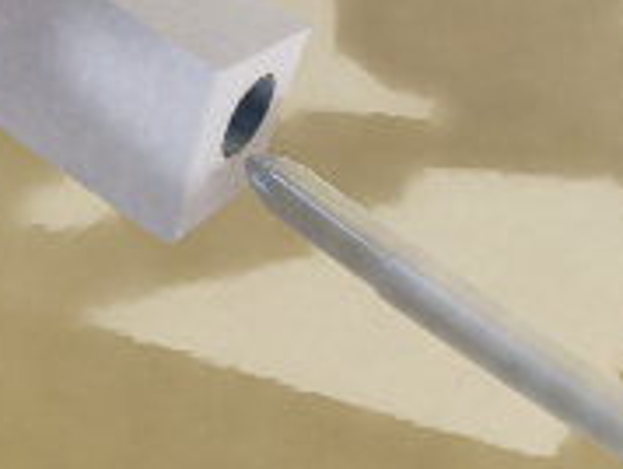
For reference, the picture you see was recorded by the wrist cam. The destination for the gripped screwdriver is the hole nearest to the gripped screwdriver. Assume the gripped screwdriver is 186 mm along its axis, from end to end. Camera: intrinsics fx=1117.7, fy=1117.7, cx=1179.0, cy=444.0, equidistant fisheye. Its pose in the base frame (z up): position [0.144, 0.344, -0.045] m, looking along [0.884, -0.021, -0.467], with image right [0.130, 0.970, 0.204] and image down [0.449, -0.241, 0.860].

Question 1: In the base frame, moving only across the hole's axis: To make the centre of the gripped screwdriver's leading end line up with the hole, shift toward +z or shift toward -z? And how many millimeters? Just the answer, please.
-z, 4.1 mm

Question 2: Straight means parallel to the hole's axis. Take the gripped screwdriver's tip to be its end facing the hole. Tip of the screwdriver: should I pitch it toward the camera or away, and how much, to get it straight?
Toward, 4°

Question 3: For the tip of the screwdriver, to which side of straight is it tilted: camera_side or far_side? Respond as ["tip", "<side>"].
["tip", "far_side"]

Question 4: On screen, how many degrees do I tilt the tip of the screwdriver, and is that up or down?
4°, down

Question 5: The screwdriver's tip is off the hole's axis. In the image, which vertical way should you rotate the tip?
Down

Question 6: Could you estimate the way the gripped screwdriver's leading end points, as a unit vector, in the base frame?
[-0.68, -0.60, -0.43]

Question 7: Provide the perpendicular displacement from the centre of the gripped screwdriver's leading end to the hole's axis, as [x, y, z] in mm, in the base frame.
[0.7, 1.5, -4.1]

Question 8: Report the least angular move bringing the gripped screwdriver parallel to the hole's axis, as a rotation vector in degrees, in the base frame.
[-3, 5, -1]

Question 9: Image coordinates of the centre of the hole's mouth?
(248, 116)

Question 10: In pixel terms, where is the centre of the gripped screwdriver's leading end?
(247, 159)

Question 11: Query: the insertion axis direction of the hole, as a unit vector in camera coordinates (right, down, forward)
[-0.75, -0.46, -0.47]

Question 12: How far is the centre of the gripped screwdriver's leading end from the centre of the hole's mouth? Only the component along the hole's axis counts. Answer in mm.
3.4 mm

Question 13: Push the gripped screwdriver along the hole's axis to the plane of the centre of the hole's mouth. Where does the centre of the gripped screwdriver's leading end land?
(224, 144)

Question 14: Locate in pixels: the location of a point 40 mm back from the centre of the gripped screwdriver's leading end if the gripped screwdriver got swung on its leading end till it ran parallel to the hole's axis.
(548, 342)
